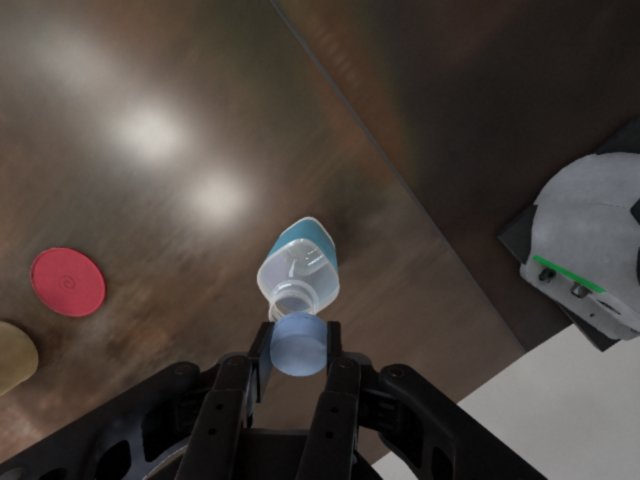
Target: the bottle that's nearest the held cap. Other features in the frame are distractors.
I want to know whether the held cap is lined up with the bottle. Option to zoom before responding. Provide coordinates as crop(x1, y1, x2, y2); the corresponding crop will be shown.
crop(230, 230, 370, 370)
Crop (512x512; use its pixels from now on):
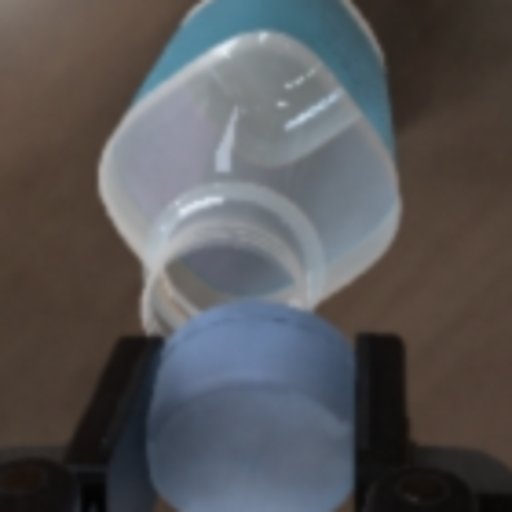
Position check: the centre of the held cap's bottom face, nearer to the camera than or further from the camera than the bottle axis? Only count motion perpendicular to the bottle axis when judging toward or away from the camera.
further
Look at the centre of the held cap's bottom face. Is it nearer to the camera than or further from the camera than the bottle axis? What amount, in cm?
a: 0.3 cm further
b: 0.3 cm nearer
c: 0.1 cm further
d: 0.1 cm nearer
c
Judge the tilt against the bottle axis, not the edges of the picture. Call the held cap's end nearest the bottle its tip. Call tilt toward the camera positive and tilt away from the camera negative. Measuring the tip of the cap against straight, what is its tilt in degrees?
+11°
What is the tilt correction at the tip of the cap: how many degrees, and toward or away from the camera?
11° away from the camera
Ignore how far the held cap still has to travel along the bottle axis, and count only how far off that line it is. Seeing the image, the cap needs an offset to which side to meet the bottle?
The left
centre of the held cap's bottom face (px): (260, 380)
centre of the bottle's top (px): (223, 315)
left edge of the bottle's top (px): (141, 301)
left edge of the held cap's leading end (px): (157, 365)
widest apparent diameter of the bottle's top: 165 px
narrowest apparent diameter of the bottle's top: 146 px
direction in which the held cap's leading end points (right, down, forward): [0.02, -0.44, 0.90]
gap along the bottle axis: 1.4 cm
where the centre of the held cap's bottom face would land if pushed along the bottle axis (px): (267, 330)
